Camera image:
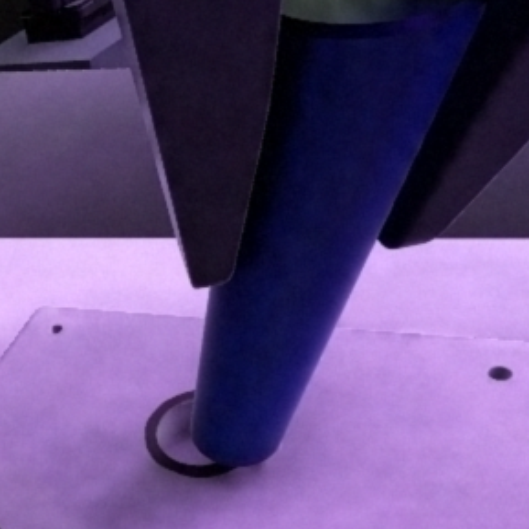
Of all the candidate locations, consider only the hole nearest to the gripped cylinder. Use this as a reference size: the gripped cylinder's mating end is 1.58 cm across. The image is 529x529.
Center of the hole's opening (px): (201, 429)
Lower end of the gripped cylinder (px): (235, 431)
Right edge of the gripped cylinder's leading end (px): (282, 433)
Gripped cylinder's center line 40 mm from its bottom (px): (320, 147)
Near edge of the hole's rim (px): (198, 465)
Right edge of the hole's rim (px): (248, 428)
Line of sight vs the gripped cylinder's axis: 39°
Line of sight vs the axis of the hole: 42°
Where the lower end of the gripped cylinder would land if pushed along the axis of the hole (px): (233, 443)

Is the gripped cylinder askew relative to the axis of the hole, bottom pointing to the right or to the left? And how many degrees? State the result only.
Left, 7°

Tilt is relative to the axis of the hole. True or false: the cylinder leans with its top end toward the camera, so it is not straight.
True

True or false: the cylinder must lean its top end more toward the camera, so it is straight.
False

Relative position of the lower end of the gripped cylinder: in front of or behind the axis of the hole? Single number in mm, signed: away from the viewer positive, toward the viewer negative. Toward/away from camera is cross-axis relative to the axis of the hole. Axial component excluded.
-3.4

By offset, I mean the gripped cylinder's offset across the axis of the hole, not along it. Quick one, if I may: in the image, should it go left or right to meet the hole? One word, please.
left

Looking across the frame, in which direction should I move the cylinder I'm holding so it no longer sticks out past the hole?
To the left.
